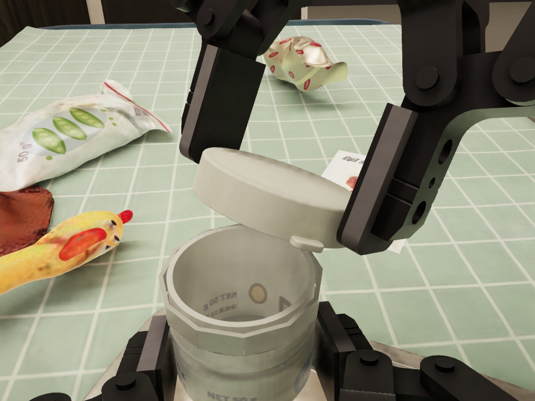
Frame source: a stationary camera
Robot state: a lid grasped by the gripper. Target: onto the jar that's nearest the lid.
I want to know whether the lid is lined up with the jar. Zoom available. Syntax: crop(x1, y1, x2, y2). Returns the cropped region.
crop(120, 81, 440, 401)
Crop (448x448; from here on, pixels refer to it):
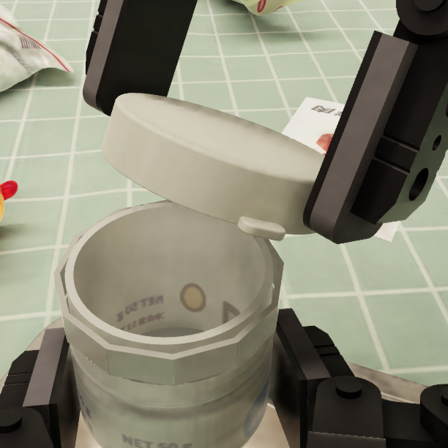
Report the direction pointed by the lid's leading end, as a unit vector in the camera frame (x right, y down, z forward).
[-0.32, 0.92, 0.24]
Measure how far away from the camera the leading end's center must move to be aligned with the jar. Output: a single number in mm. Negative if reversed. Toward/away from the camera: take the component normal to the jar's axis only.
-10.2
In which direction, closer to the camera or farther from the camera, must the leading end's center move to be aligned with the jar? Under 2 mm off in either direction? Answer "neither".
closer
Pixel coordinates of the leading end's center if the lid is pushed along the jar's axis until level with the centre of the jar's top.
(217, 232)
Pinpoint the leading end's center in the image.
(218, 184)
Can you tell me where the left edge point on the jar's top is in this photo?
(65, 263)
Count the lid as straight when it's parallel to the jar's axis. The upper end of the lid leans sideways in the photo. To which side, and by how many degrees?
Right, 18°
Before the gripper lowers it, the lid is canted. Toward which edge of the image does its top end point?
Right
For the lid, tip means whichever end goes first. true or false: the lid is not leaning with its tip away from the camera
true
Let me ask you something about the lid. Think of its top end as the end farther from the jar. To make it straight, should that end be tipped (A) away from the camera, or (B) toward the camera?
B
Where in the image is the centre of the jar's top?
(170, 262)
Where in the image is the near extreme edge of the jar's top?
(166, 345)
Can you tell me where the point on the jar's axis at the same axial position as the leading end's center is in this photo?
(168, 213)
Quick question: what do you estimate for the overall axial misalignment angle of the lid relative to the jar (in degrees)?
27°
